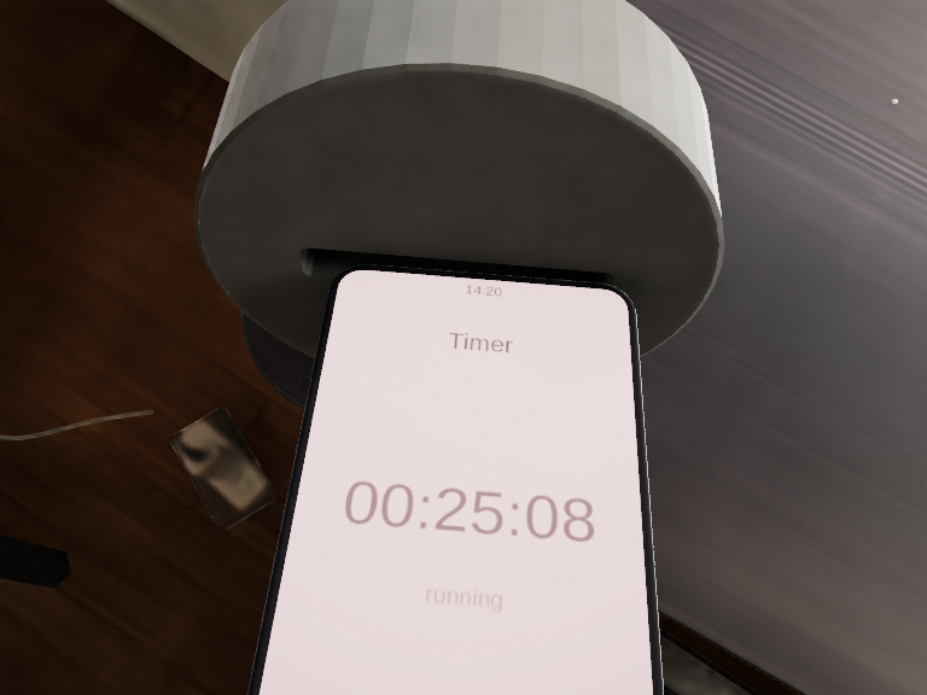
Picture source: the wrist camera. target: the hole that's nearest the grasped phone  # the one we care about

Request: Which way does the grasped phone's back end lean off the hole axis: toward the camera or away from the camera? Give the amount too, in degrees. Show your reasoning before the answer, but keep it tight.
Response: If it were straight, the grasped phone would be seen about 54° from end-on
It's seen about 51° from end-on
Its back end leans 54 - 51 = 3° toward the camera, so its leading end points away from the camera
Answer: toward, 3°
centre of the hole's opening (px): x=456, y=275
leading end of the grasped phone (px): x=483, y=282
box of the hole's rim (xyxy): [298, 247, 615, 302]
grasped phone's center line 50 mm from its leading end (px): x=472, y=462
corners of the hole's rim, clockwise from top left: x=298, y=247, x=615, y=273, x=605, y=302, x=304, y=277
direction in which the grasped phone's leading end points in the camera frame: [0.06, -0.83, 0.55]
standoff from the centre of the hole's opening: 1.4 mm
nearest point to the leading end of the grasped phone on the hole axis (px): x=456, y=280
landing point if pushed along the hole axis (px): x=483, y=277
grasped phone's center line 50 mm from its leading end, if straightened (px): x=472, y=467
